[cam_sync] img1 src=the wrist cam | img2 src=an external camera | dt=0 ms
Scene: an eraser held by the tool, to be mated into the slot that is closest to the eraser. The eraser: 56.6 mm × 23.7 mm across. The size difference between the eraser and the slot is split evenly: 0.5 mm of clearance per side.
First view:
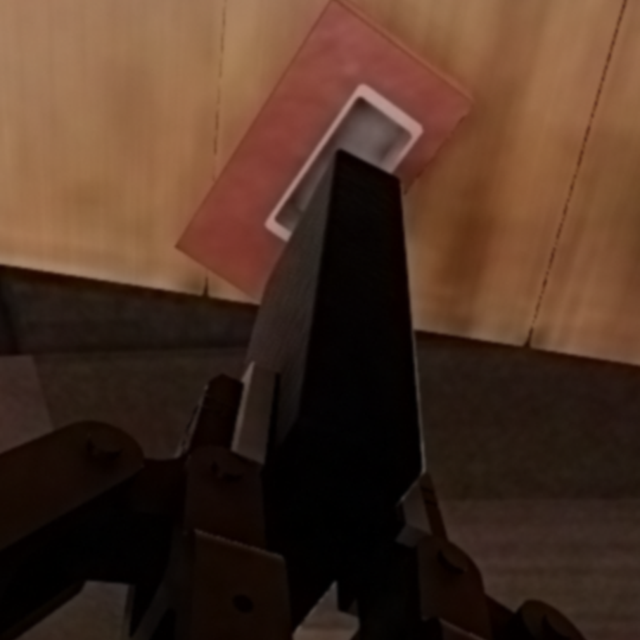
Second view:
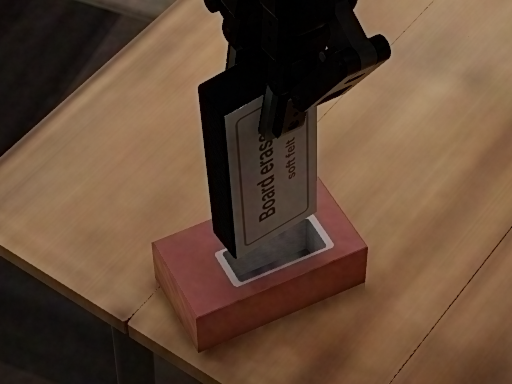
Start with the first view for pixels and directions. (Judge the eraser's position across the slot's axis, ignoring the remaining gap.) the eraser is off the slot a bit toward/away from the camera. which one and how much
away, 9.2 mm

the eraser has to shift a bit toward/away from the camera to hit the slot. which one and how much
toward, 9.2 mm

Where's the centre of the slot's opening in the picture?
(340,178)

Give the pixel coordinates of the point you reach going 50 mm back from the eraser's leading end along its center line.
(321,309)

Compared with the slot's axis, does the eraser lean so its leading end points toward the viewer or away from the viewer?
toward

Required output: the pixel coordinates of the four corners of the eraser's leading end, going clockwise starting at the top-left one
(338,145), (403,178), (324,310), (265,282)

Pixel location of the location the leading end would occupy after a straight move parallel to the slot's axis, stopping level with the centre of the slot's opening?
(338,202)

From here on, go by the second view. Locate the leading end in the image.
(265,222)

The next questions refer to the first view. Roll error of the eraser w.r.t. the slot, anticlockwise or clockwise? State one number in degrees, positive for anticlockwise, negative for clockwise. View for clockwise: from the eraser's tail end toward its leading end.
7.2

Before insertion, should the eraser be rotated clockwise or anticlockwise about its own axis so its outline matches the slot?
clockwise

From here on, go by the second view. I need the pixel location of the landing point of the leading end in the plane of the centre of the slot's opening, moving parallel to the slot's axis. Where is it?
(265,260)

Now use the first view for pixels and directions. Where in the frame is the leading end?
(330,233)

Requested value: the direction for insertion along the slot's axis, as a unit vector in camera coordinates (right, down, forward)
[0.10, -0.43, 0.90]

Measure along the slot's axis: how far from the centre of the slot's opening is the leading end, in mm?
35.6 mm

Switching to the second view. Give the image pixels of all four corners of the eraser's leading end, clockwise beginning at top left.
(212,232), (294,184), (318,212), (235,261)

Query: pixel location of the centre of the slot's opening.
(274,249)

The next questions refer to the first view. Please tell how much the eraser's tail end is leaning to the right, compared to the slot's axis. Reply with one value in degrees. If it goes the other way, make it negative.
3.0

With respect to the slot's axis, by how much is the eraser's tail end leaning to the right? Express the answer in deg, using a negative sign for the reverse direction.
3.0
